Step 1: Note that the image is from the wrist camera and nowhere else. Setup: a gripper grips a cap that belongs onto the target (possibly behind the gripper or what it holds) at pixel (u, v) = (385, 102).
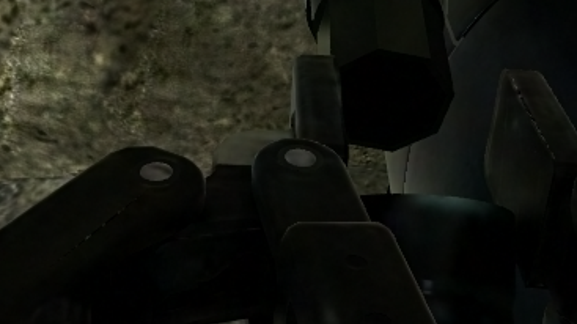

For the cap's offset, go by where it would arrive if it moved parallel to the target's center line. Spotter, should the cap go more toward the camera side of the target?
No
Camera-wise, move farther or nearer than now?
Farther
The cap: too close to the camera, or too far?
Too close
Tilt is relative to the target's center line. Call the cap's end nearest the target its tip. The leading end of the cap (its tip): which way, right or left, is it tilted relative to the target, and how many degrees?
Right, 7.6°
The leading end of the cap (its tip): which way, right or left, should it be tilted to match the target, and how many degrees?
Left, 7.6°
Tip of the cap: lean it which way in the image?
Left
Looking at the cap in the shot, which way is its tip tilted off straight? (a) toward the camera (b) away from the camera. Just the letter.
a
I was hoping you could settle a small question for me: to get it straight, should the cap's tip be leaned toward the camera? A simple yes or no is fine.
No
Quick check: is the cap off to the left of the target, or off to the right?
It's off to the right.
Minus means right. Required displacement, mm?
3 mm
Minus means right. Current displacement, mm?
-3 mm
